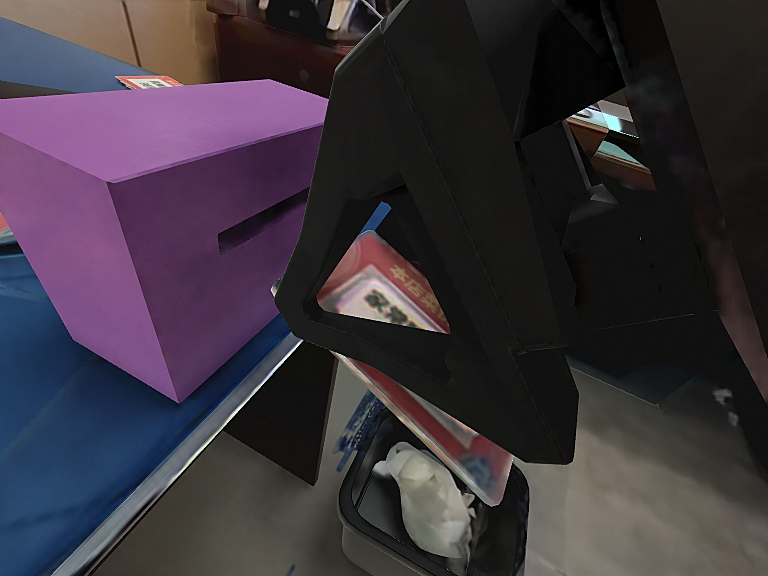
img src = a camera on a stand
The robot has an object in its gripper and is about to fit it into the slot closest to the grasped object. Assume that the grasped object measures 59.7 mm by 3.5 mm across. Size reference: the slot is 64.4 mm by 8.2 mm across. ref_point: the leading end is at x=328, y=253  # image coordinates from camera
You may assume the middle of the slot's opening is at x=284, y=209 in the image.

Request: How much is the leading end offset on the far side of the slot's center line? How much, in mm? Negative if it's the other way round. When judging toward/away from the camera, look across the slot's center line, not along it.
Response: 4.3
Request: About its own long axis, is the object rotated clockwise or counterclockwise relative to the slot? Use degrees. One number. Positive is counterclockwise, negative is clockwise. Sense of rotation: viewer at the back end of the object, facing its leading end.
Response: -1.6
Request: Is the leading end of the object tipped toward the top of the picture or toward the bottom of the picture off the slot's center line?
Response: Up
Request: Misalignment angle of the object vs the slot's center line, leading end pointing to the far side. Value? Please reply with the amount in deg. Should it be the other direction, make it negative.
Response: -3.6
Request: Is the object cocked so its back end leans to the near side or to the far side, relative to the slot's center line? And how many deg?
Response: 3.6° to the far side
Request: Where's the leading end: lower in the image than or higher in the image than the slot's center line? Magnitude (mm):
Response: 8.7 mm lower
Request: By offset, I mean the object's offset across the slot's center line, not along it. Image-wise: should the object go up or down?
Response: Up
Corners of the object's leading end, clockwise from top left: x=271, y=282, x=370, y=228, x=367, y=233, x=268, y=288
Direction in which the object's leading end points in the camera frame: [-0.73, -0.68, 0.10]
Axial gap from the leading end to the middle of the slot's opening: 21.4 mm
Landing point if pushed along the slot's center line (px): x=281, y=232
